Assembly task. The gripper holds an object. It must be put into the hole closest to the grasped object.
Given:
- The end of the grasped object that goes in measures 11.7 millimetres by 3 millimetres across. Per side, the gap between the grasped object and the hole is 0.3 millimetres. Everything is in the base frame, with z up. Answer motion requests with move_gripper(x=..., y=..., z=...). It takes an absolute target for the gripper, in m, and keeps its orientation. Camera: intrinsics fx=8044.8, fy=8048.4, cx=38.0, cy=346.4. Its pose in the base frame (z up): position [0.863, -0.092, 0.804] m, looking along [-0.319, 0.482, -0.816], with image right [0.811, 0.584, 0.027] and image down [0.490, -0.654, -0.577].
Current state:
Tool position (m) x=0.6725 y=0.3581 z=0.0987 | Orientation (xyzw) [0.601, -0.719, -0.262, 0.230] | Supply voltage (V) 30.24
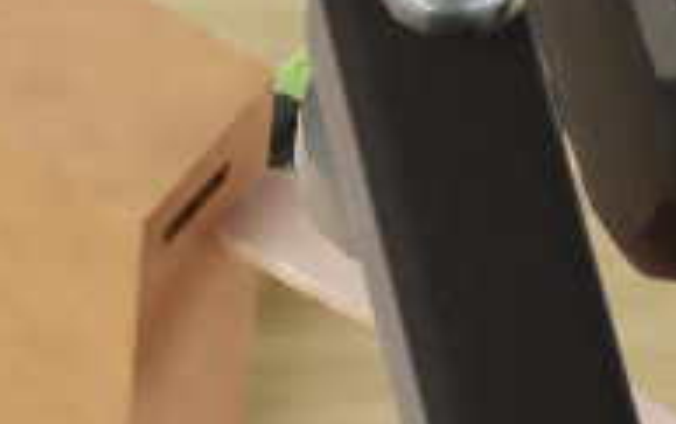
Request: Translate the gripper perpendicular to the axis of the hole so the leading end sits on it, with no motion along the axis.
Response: move_gripper(x=0.6725, y=0.3513, z=0.1046)
